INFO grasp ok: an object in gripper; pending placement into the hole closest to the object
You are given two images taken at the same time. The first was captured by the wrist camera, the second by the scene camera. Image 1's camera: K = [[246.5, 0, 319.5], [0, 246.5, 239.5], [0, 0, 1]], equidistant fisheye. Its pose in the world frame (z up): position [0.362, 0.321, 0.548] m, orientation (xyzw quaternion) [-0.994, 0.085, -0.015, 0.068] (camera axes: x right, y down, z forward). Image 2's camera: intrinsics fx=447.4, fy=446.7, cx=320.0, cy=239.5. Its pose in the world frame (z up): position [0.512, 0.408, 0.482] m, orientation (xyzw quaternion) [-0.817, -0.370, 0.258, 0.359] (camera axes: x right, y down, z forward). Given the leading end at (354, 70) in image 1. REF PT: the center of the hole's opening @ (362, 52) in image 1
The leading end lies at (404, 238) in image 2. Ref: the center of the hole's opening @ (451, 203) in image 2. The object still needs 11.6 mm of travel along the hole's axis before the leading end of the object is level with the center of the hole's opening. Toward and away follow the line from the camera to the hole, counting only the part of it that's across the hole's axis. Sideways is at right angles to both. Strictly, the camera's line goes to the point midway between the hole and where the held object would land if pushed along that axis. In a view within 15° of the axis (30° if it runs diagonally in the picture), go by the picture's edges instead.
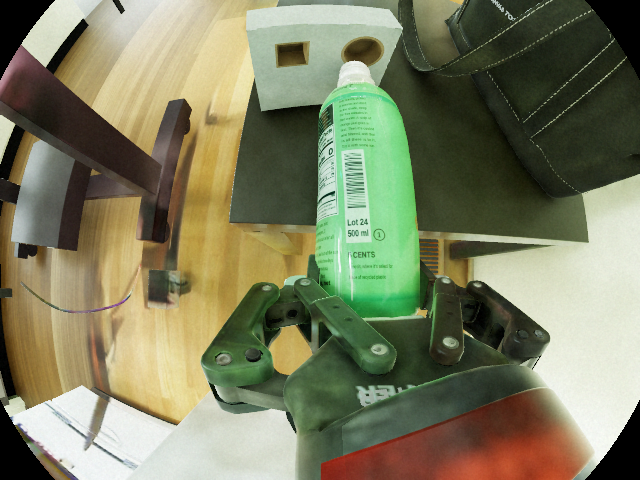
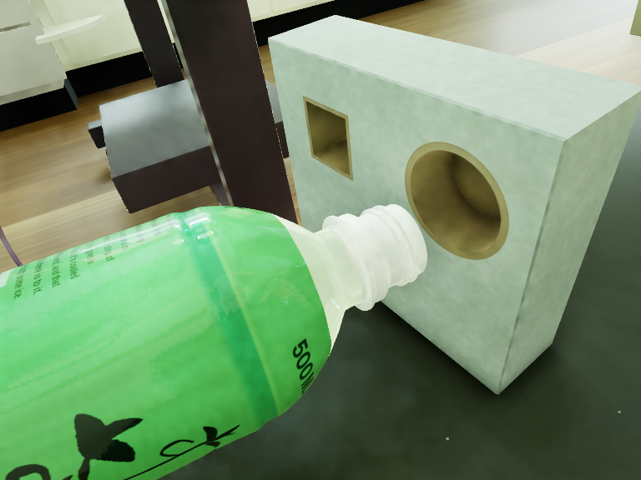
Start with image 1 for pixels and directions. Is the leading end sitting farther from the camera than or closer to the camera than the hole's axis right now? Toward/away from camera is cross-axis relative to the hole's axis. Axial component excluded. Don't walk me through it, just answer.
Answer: Farther
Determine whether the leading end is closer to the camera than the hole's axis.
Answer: No
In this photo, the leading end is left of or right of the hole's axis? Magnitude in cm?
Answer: 1.38 cm left
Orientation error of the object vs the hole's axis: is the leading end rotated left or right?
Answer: Right
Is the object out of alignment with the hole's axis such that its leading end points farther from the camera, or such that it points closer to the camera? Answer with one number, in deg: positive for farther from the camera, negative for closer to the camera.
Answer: 6
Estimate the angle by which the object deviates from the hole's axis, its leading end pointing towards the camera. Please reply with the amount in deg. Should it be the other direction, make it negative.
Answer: -6
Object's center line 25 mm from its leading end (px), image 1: (356, 88)
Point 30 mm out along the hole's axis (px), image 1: (372, 74)
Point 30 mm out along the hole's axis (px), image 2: (381, 248)
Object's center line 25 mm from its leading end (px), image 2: (339, 266)
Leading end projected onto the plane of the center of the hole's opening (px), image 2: (428, 223)
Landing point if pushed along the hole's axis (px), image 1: (351, 62)
